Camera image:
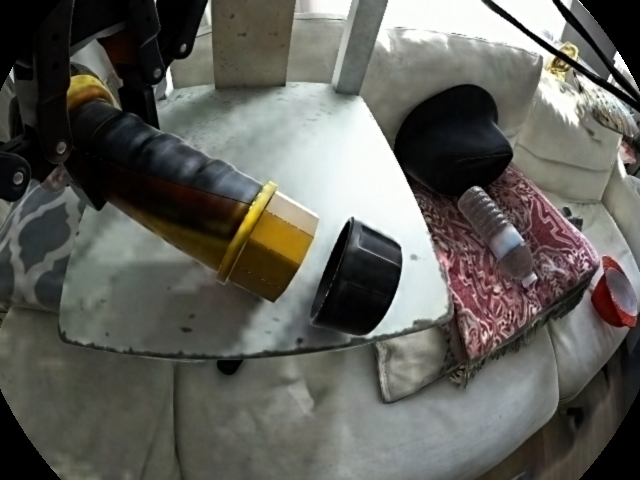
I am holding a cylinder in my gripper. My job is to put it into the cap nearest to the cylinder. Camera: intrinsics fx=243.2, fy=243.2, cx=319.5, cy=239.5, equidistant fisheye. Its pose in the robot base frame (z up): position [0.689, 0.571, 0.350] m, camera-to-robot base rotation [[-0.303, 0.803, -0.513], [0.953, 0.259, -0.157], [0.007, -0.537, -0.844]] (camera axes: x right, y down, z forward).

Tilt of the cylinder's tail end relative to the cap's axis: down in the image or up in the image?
Up
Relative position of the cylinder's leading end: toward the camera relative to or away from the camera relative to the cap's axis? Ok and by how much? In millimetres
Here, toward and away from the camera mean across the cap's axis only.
Can't tell exactly from this view: probably between 2.0 mm toward and 17.0 mm away. I'd look again from closer, or from another side.
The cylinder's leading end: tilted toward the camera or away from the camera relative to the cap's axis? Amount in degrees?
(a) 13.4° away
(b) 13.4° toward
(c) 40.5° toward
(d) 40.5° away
a
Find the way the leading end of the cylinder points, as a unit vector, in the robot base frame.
[0.01, 0.89, -0.45]
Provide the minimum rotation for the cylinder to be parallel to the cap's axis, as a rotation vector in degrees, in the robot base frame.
[15, 0, 0]
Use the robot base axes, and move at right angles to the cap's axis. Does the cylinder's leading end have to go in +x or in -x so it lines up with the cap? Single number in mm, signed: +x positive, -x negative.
-0.1
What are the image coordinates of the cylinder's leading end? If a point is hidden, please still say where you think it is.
(292, 257)
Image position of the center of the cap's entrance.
(329, 269)
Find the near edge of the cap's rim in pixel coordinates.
(336, 271)
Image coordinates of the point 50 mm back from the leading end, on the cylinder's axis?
(197, 205)
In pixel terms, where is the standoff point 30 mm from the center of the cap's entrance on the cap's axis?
(268, 245)
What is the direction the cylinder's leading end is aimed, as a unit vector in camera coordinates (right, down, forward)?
[0.85, 0.48, 0.24]
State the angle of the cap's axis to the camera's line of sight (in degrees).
84.2°
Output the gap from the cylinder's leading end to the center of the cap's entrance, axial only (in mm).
17.7 mm
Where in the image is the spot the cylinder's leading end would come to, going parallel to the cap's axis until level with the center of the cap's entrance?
(328, 271)
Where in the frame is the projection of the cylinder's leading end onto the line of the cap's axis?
(293, 255)
